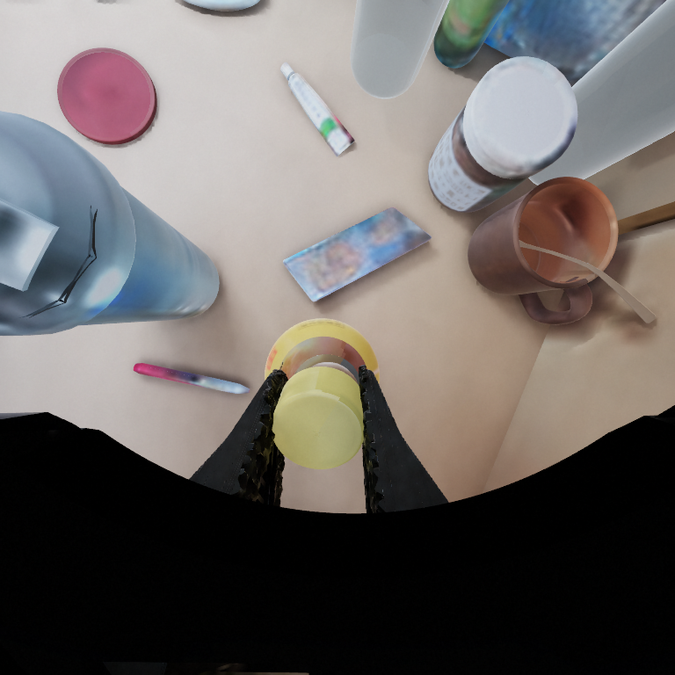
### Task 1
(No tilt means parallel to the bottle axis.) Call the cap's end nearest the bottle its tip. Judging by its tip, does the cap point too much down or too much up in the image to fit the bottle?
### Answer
up
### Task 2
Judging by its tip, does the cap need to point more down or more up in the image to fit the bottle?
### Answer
down
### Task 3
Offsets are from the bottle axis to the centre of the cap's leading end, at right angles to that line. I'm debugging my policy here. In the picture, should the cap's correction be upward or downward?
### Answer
Downward
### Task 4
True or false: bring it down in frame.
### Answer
True
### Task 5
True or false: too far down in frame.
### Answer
False
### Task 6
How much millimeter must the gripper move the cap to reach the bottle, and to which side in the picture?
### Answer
3.2 mm to the right
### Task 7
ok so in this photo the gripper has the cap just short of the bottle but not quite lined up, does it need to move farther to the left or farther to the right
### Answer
farther to the right
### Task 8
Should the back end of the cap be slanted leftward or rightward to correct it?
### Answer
It should be slanted rightward.
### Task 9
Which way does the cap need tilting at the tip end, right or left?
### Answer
Left
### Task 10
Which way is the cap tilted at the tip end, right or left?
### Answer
Right
